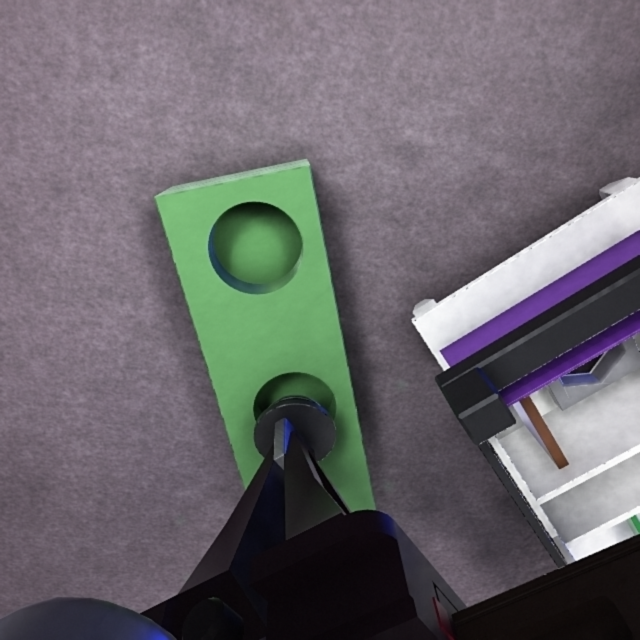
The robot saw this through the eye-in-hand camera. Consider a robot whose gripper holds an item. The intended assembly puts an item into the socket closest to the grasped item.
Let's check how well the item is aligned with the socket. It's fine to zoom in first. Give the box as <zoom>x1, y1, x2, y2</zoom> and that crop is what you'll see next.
<zoom>230, 300, 410, 480</zoom>
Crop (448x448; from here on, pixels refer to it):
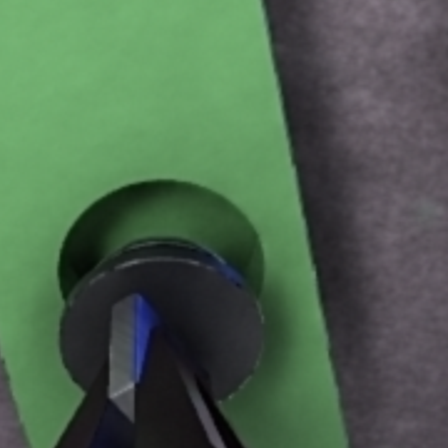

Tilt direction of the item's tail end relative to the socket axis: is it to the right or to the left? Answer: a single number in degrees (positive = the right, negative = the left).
0

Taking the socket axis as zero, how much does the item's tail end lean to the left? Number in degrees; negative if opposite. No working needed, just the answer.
0

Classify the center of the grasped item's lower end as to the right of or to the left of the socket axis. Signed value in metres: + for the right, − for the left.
-0.0002

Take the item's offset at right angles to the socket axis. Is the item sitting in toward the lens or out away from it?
out

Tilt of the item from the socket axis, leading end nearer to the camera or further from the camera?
nearer

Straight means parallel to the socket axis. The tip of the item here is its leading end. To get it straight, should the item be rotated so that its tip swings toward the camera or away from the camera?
Away from the camera

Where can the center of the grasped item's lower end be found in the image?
(161, 290)

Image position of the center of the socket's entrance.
(162, 272)

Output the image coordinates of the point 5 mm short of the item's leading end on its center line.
(161, 311)

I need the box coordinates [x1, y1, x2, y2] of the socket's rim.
[58, 180, 264, 358]

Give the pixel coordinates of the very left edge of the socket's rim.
(58, 276)

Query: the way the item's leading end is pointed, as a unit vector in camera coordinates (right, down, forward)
[-0.05, -0.46, 0.89]

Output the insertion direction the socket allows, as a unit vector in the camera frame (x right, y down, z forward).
[-0.06, -0.37, 0.93]

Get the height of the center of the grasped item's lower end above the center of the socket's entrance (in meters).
0.0012 m

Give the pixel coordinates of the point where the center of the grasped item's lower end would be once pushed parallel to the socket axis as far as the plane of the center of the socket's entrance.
(161, 286)

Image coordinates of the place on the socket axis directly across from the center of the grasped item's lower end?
(162, 276)
